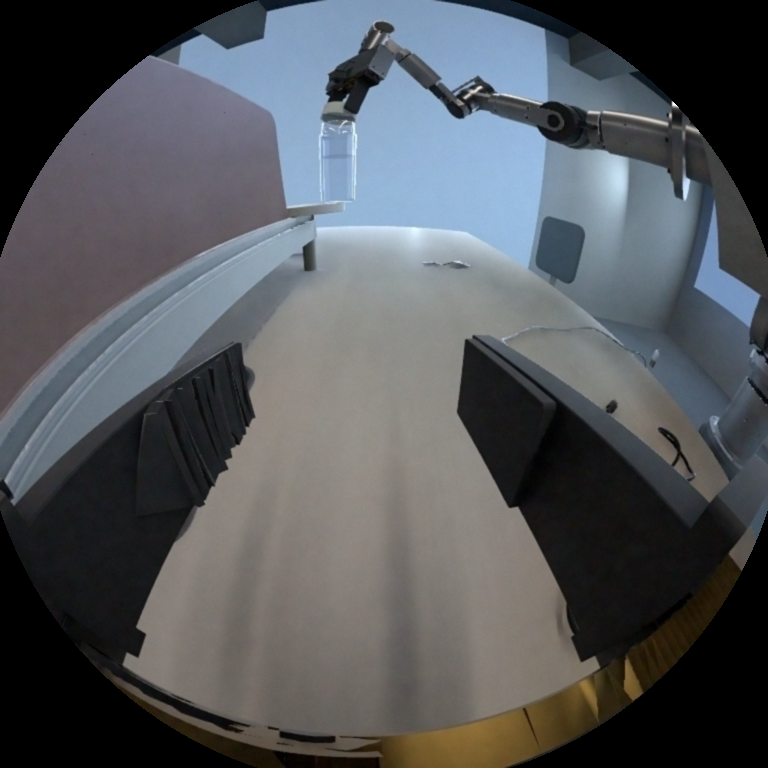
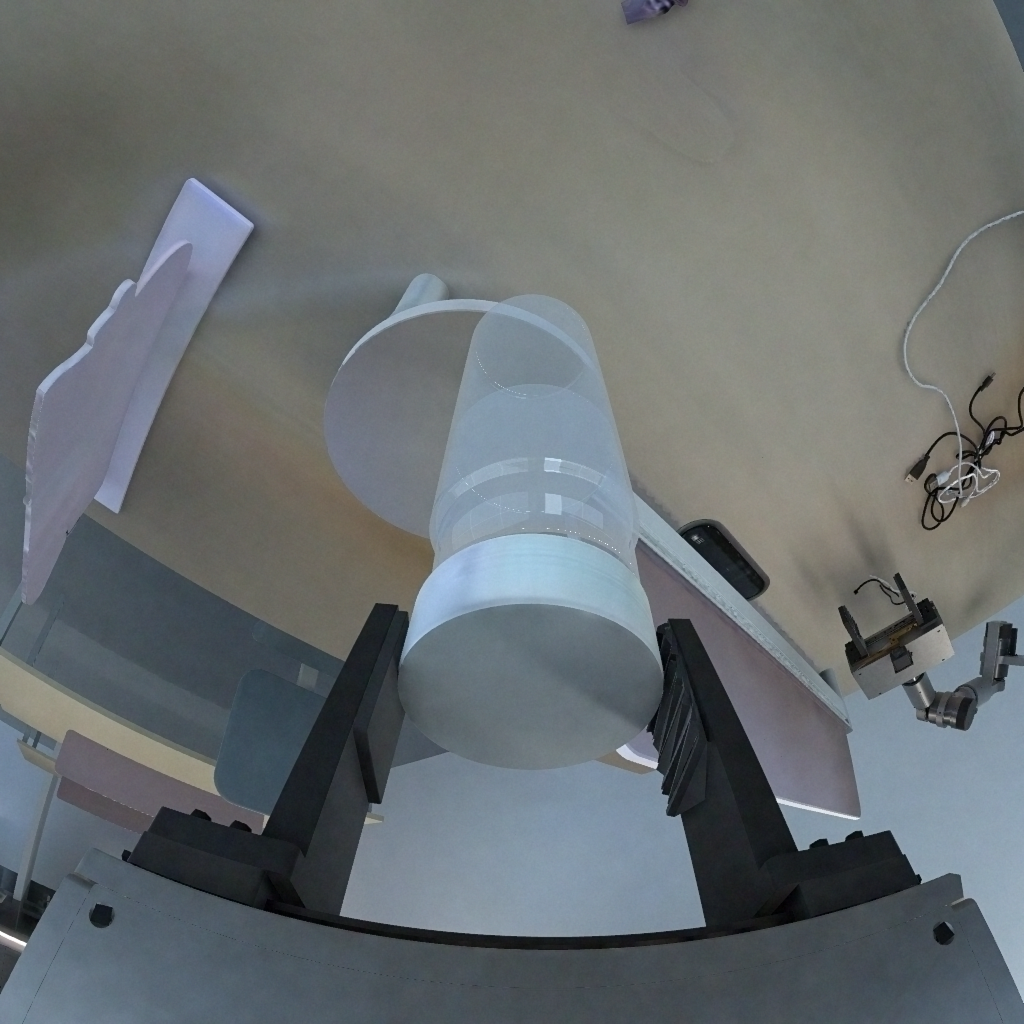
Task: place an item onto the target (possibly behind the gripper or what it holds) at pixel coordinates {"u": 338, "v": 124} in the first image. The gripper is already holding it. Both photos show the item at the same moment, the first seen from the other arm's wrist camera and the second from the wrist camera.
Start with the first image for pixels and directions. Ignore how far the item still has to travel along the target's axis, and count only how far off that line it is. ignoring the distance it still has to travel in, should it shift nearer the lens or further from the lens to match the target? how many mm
nearer the lens, 1.2 mm

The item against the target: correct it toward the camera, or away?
toward the camera

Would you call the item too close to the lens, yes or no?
No

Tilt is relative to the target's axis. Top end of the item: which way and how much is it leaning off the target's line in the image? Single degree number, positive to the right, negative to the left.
10°

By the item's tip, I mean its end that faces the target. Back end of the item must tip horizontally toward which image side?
Left

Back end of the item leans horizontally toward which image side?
Right

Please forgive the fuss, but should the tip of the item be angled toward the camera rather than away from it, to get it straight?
No
